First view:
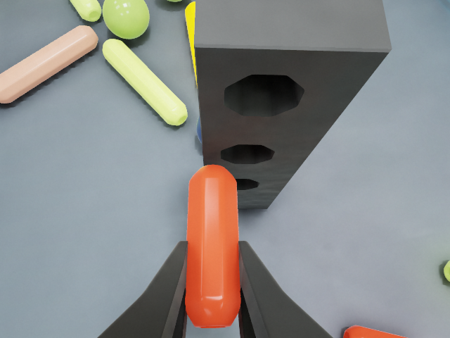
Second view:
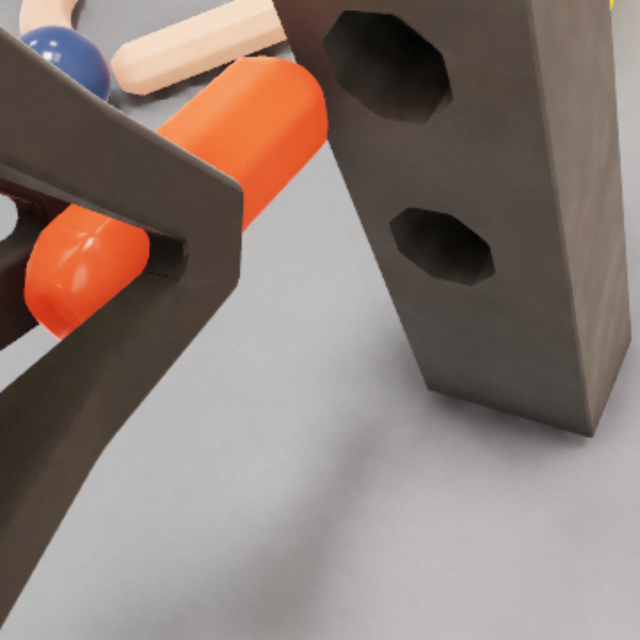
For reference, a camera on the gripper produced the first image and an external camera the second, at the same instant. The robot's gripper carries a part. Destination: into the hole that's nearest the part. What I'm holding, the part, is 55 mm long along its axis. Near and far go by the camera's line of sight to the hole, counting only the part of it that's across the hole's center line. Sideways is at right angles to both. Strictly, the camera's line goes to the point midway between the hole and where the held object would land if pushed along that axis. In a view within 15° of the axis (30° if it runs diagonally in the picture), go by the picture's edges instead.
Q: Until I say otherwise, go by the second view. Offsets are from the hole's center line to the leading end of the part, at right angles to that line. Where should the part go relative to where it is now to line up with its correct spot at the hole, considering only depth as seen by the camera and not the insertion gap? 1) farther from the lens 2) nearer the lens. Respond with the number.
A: 2
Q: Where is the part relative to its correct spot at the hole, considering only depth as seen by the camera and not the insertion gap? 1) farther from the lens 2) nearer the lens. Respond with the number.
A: 1
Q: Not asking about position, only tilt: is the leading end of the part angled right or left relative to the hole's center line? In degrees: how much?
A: 6.8° right
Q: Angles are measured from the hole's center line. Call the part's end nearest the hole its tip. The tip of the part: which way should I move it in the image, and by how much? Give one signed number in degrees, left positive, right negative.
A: 6.8°
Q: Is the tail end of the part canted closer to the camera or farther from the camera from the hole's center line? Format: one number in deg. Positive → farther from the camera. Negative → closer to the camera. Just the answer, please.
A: -8.8
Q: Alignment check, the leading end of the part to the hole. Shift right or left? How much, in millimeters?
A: 9.7 mm right
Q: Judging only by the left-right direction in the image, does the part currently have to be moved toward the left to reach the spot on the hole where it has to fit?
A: No
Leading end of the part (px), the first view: [212, 171]
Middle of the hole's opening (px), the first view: [246, 155]
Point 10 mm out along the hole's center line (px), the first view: [247, 179]
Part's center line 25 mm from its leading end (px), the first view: [212, 233]
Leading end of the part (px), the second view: [294, 91]
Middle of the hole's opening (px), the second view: [387, 69]
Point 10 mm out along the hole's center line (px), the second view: [357, 114]
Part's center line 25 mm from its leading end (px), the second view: [202, 182]
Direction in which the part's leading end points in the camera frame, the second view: [0.46, -0.66, 0.60]
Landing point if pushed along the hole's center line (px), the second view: [315, 62]
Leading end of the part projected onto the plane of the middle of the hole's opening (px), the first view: [213, 154]
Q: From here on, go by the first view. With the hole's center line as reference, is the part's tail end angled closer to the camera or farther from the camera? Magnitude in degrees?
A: 11.1° closer
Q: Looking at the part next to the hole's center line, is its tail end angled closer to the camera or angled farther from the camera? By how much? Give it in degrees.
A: 11.1° closer
